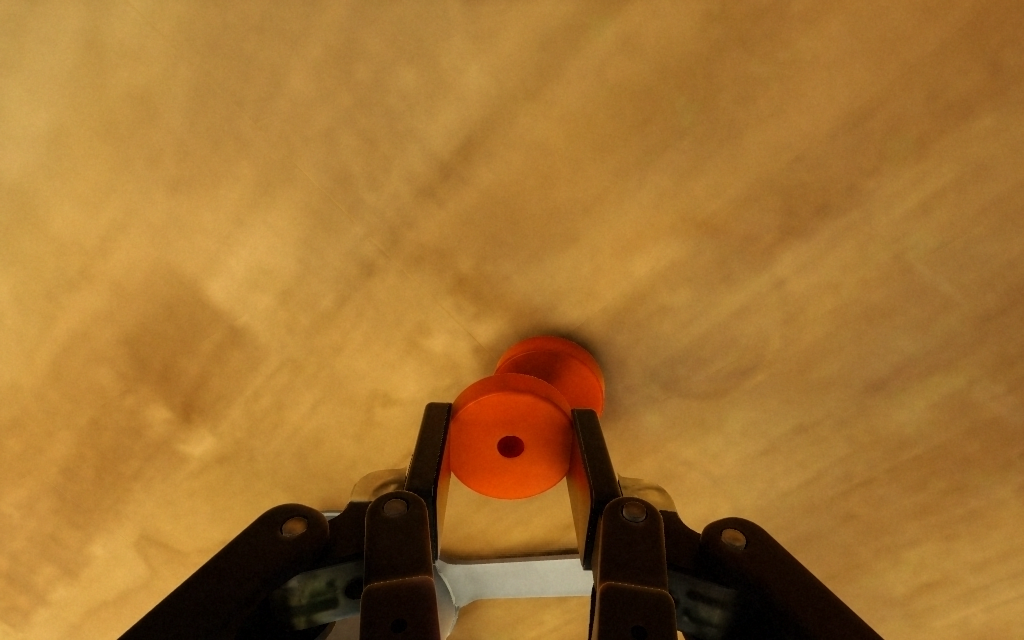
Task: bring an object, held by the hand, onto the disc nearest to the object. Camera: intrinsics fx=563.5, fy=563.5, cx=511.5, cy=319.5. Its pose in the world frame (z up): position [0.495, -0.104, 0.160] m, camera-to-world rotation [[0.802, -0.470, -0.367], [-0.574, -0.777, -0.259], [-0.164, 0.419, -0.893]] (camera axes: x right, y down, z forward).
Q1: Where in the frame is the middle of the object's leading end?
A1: (510, 426)

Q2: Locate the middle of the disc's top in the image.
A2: (545, 400)

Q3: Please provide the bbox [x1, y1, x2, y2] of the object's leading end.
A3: [446, 371, 573, 476]

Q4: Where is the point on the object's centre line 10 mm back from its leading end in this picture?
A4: (510, 448)

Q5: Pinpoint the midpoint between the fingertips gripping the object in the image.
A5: (510, 432)

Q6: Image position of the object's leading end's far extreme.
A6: (499, 476)

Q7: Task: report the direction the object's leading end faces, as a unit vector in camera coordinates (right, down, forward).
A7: [-0.01, -0.42, 0.91]

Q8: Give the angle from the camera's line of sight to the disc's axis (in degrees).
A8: 34°

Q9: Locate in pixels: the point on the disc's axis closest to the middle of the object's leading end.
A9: (538, 436)

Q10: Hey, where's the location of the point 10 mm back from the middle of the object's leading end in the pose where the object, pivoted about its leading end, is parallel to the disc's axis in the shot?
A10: (504, 448)

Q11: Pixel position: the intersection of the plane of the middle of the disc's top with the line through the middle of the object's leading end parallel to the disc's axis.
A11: (520, 391)

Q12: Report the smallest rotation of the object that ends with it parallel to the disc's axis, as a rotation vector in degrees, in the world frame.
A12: [-5, -8, 0]

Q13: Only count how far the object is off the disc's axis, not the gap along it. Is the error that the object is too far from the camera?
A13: No

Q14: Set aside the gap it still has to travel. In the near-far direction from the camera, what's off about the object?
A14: It's too near the camera.

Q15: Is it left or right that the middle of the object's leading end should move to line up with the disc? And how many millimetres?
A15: right, 8.3 mm

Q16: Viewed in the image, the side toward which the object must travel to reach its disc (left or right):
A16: Right

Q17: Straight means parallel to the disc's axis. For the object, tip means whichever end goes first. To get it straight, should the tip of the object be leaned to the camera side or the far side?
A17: Lean it 2° to the camera side.

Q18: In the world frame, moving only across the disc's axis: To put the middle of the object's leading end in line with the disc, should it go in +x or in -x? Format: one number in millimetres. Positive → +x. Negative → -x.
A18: 5.1

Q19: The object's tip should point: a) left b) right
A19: b

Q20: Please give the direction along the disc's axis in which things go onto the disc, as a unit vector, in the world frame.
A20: [0.00, 0.00, -1.00]
